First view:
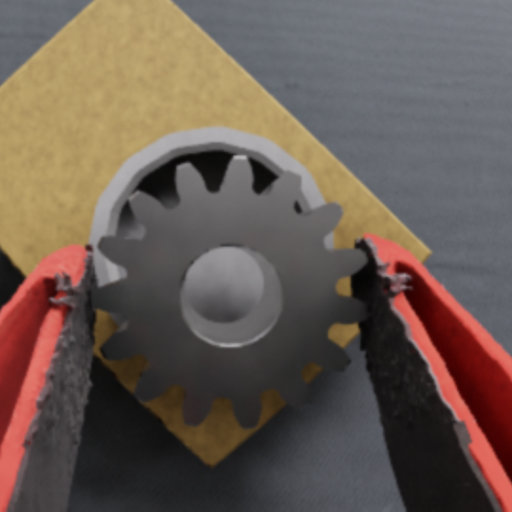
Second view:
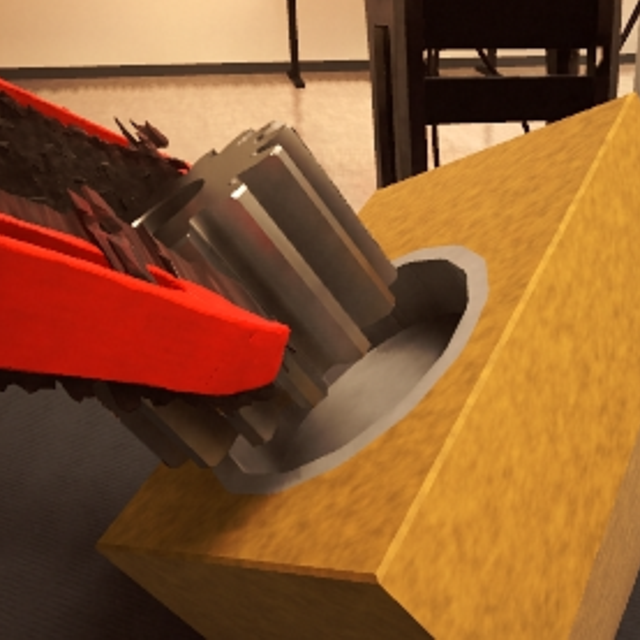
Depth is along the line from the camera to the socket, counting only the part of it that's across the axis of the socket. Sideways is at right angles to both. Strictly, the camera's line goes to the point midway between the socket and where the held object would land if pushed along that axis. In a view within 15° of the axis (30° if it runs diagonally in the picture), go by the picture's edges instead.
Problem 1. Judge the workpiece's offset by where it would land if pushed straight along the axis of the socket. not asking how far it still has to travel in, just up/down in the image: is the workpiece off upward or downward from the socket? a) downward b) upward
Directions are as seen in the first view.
a
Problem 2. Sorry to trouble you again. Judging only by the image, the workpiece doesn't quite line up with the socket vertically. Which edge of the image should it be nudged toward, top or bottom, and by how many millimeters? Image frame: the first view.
Top, 6.8 mm
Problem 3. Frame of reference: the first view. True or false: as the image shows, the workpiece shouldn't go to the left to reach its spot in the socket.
False
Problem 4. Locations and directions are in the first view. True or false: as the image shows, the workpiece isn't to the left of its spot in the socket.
True
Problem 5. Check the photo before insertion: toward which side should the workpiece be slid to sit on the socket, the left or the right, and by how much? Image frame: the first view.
The left, 2.3 mm
